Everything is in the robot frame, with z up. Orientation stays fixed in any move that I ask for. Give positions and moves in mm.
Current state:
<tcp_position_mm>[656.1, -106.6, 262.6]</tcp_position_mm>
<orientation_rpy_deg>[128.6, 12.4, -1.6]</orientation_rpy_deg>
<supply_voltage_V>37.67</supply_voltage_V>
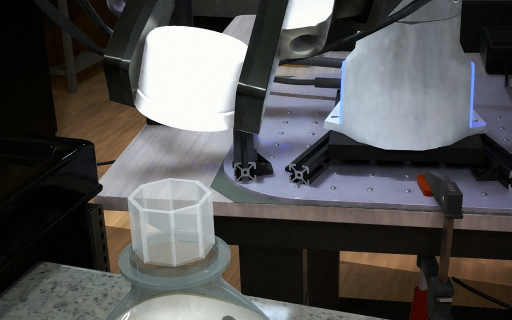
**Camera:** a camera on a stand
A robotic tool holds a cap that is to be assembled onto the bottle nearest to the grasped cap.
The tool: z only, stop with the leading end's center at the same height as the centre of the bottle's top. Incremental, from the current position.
[0.0, 0.0, -25.2]

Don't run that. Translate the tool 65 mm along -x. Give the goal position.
[591.1, -106.6, 262.6]
